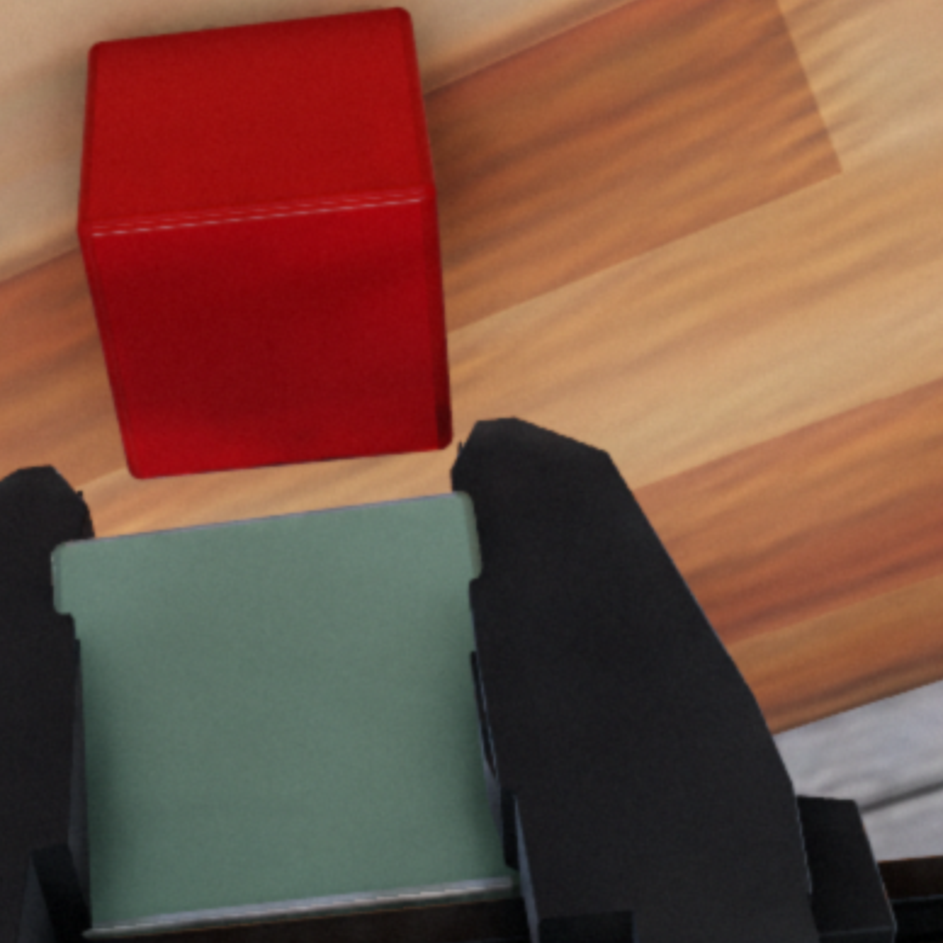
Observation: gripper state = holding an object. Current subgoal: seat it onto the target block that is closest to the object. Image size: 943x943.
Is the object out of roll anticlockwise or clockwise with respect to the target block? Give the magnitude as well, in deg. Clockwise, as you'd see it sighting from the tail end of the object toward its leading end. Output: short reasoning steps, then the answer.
Across its leading end, its midline runs from (91, 628) to (478, 579)
Matched to the target block, that would run from (90, 626) to (478, 582)
So it's rolled about 2° anticlockwise
Answer: 2° anticlockwise
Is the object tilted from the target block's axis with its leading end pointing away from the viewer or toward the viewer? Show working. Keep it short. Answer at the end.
If it were straight, the object would be seen about 46° from end-on
It's seen about 64° from end-on
Its tail end leans 64 - 46 = 18° away from the viewer, so its leading end points toward the viewer
Answer: toward
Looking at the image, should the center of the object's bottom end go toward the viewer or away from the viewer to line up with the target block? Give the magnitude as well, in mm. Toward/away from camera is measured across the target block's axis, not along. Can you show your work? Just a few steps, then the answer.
Leading end at (283, 604), target block at (274, 347)
Gap along the axis ≈ 32.6 mm
Pushed straight on, it lands at (270, 329)
Its miss has a component of 18.2 px toward the viewer
Scale that way ≈ 9.03 px/mm
Offset = 18.2 / 9.03 = 2.0 mm
Answer: 2.0 mm away
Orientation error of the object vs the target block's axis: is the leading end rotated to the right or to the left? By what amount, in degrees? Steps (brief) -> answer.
Leading end at (283, 604)
20 mm back along its center line: (306, 858)
If it were straight, that would be at (293, 817)
The difference has a component of 11.5 px to the right
At about 14.46 px/mm, that's 11.5 / 14.46 = 0.8 mm
Its tail end leans asin(0.8 / 20) = 2° that way, so its leading end points to the left
Answer: 2° left
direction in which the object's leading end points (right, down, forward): [-0.07, -0.88, 0.47]
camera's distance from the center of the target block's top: 18.2 cm
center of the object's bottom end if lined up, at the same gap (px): (287, 622)
